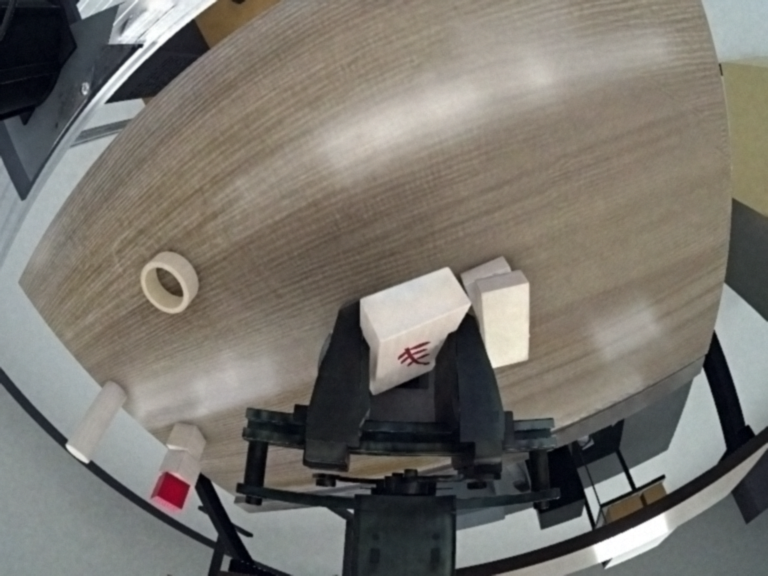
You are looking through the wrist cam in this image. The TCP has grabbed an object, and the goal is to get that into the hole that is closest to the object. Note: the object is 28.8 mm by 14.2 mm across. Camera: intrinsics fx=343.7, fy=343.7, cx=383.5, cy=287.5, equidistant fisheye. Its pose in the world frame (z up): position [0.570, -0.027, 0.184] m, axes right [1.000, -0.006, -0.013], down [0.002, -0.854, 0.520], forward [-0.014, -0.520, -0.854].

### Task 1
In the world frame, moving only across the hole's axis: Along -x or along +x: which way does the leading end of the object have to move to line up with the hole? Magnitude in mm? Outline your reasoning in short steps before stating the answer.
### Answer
Move right ≈ -2.0 mm, along [0.96, -0.19, 0.21]
Move to the far side ≈ 0.3 mm, along [0.27, 0.41, -0.87]
x: -2.0 × 0.96 + 0.3 × 0.27 = -1.8 mm
Answer: -x, 1.8 mm
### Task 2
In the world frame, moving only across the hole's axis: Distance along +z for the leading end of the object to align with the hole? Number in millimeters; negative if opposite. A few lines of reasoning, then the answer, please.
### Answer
Move right ≈ -2.0 mm, along [0.96, -0.19, 0.21]
Move to the far side ≈ 0.3 mm, along [0.27, 0.41, -0.87]
z: -2.0 × 0.21 + 0.3 × -0.87 = -0.7 mm
Answer: -0.7
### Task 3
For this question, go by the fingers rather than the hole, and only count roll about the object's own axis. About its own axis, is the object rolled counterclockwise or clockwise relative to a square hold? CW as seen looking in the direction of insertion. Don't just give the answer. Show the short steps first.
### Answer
Across its leading end, its midline runs from (366, 381) to (425, 355)
Square in the fingers, that would run from (363, 366) to (429, 369)
So it's rolled about 27° counterclockwise
Answer: Counterclockwise
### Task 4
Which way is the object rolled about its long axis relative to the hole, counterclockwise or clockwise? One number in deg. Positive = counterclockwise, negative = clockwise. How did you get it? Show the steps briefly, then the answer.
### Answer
Across its leading end, its midline runs from (366, 381) to (425, 355)
Matched to the hole, that would run from (363, 366) to (429, 370)
So it's rolled about 28° counterclockwise
Answer: 28
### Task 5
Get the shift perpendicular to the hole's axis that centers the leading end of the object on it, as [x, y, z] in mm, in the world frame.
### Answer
[-1.8, 0.5, -0.6]
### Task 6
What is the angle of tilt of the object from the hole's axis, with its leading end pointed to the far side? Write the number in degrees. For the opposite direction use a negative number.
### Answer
1
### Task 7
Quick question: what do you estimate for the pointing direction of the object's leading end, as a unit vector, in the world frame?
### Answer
[-0.07, -0.89, -0.46]
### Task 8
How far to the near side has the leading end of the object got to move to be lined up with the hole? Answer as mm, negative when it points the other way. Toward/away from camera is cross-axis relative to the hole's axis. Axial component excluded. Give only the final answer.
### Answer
-0.3
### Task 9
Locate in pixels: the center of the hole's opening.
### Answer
(392, 368)
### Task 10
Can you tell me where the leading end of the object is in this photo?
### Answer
(396, 368)
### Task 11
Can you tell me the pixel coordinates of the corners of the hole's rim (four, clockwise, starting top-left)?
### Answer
(356, 346), (428, 351), (428, 389), (353, 385)
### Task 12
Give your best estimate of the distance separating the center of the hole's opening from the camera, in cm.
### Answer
15.2 cm
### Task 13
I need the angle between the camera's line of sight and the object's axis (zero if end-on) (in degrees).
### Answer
19 degrees
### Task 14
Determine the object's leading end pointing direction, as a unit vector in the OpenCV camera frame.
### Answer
[-0.06, 0.52, 0.85]
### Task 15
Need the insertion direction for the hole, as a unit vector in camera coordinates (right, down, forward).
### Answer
[-0.07, 0.53, 0.85]
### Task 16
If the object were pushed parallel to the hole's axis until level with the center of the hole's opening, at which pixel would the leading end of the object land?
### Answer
(396, 369)
